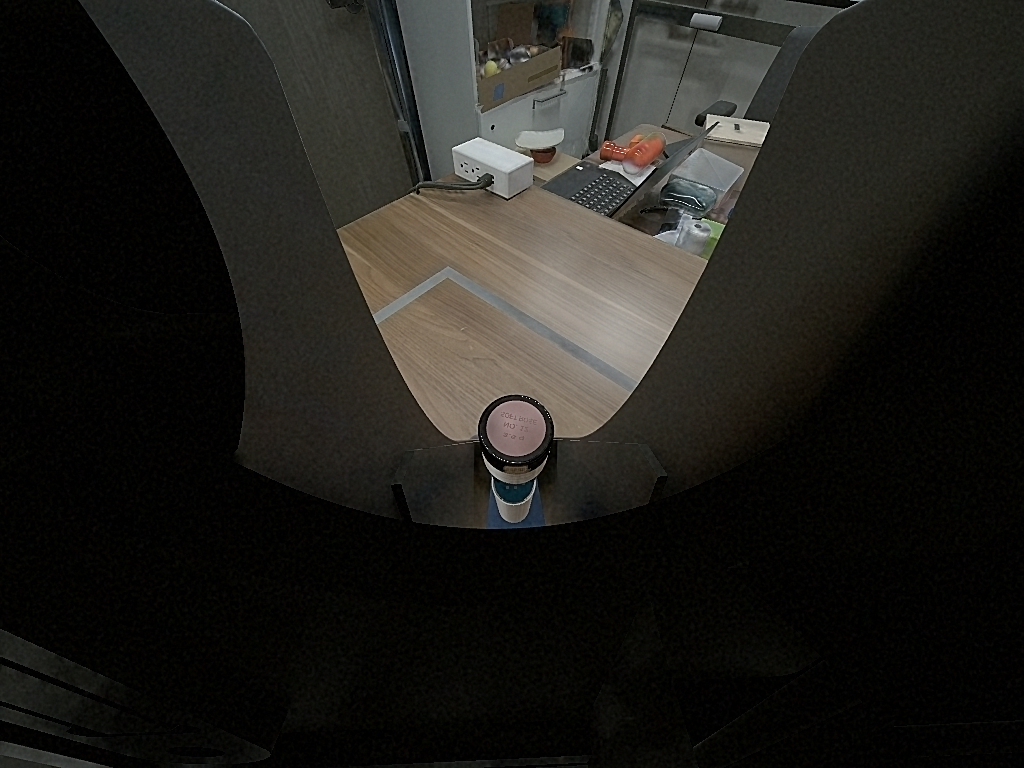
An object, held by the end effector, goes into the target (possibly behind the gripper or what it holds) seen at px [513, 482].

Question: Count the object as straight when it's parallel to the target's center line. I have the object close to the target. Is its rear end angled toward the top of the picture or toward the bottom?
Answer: Bottom

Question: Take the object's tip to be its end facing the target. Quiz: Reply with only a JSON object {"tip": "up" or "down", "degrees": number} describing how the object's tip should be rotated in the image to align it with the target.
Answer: {"tip": "down", "degrees": 2}

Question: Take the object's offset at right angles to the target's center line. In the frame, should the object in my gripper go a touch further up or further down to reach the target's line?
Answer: up

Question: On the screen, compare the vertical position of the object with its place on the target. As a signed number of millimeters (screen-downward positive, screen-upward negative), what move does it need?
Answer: -2 mm

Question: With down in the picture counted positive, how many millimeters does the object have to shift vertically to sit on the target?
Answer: -2 mm
